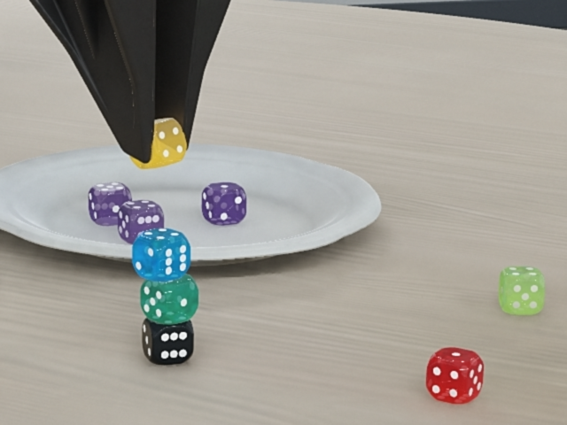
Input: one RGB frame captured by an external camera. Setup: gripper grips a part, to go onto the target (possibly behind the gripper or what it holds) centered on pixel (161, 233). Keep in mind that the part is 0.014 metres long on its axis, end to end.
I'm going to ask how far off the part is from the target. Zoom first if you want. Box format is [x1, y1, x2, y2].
[50, 80, 240, 270]
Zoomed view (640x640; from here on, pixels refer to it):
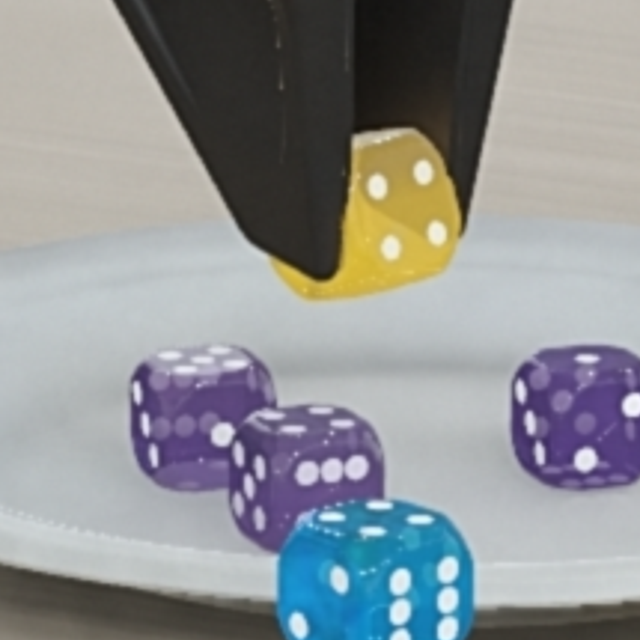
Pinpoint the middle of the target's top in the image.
(376, 517)
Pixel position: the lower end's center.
(375, 286)
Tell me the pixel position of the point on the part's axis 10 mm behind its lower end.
(352, 184)
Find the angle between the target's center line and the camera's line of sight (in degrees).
73
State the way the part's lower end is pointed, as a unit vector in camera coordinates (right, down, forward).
[0.21, 0.97, 0.14]
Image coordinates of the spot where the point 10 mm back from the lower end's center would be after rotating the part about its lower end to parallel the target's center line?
(376, 184)
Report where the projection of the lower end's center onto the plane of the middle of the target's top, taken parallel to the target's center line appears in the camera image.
(373, 485)
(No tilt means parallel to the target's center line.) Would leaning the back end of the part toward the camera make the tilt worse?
No
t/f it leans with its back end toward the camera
false
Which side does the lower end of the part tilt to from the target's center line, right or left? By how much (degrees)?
13° right
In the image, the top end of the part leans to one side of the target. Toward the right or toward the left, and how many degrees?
Toward the left, 13°
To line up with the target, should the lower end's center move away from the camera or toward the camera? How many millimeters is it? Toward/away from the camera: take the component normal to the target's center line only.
10.8 mm toward
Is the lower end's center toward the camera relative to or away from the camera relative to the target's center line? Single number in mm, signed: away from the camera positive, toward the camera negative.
10.8
